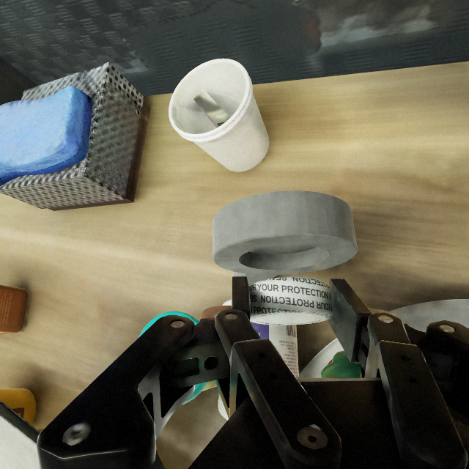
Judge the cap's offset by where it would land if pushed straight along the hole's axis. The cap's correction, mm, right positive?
-0.9 mm
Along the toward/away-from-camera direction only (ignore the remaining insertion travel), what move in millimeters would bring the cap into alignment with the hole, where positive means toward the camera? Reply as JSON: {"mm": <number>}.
{"mm": -6.1}
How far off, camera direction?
6.1 mm too close to the camera.
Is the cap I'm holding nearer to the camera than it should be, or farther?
It's nearer than it should be.
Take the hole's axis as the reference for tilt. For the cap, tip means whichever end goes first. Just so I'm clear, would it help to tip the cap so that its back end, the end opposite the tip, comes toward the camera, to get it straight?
No
